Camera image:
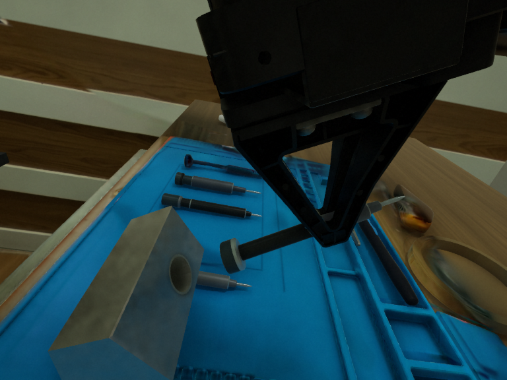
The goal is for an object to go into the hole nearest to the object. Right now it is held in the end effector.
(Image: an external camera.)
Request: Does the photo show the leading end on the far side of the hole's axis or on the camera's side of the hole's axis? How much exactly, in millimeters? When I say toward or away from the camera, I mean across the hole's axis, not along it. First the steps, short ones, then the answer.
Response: Leading end at (224, 258), hole at (181, 273)
Gap along the axis ≈ 24.2 mm
Pushed straight in, it lands at (185, 269)
Its miss has a component of 5.0 px away from the camera
Scale that way ≈ 1.06 px/mm
Offset = 5.0 / 1.06 = 4.7 mm
So: far side, 4.7 mm
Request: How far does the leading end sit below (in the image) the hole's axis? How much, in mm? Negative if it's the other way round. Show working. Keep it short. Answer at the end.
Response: Leading end at (224, 258), hole at (181, 273)
Gap along the axis ≈ 24.2 mm
Pushed straight in, it lands at (185, 269)
Its miss has a component of 3.2 px up in the image
Scale that way ≈ 1.91 px/mm
Offset = 3.2 / 1.91 = 1.7 mm
So: -1.7
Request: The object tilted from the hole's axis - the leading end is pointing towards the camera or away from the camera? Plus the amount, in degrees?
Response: towards, 10°
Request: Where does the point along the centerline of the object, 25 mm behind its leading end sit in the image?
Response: (269, 243)
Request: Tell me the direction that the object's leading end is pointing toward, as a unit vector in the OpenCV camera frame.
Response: [-0.94, 0.34, 0.04]
